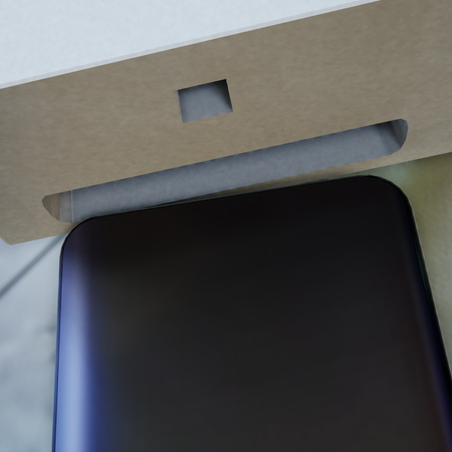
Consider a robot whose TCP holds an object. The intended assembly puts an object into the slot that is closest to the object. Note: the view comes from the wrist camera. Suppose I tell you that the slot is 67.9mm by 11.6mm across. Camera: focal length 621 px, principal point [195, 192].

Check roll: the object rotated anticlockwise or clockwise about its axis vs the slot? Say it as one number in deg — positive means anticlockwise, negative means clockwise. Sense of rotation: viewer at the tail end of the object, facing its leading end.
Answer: 3

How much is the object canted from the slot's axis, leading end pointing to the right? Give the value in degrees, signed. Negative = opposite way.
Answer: 5

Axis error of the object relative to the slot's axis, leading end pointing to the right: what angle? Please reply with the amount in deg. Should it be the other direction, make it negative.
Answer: 5

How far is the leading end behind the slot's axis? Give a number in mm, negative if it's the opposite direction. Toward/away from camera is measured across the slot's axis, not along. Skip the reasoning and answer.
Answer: 4

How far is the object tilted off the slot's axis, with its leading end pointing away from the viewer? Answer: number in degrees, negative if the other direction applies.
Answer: -4

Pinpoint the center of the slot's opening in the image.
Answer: [223, 174]

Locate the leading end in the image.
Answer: [226, 200]

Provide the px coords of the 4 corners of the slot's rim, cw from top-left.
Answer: [37, 197], [410, 116], [403, 152], [60, 225]

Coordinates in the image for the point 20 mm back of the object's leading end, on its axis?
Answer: [235, 303]

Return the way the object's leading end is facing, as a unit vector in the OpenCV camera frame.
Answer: [-0.06, -0.89, 0.44]

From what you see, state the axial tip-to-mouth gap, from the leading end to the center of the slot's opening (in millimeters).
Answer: 3 mm

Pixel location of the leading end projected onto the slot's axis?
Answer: [226, 188]

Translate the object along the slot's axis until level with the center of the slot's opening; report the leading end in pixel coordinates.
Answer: [223, 187]

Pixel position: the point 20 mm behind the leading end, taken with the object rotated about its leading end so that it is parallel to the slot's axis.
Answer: [245, 299]
